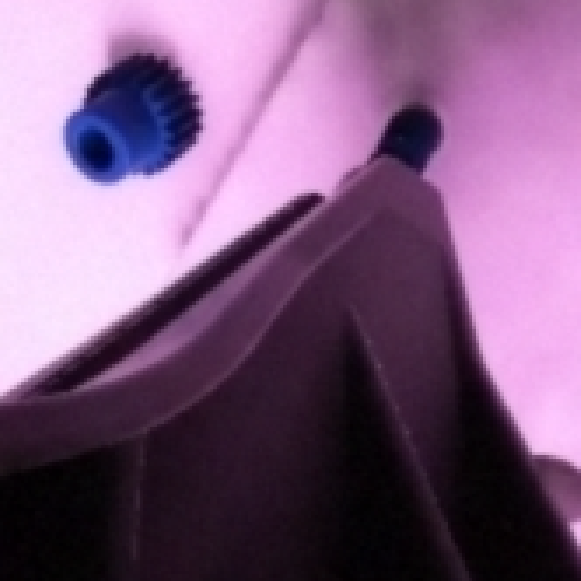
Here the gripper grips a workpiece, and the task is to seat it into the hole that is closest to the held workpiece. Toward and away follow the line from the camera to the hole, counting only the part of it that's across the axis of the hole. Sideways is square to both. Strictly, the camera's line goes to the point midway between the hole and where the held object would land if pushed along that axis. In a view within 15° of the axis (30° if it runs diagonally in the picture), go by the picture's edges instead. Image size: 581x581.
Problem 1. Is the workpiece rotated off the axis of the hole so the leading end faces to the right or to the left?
Left
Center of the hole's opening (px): (416, 129)
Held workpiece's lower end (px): (414, 130)
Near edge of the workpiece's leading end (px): (429, 113)
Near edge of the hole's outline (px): (432, 111)
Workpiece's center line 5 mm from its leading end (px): (406, 146)
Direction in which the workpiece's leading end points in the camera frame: [0.29, -0.49, 0.83]
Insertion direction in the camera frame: [0.43, -0.41, 0.80]
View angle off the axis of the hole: 35 degrees
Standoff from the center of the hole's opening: 0.9 mm
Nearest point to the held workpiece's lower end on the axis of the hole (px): (414, 131)
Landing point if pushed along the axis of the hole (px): (416, 127)
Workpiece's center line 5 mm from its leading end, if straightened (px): (401, 143)
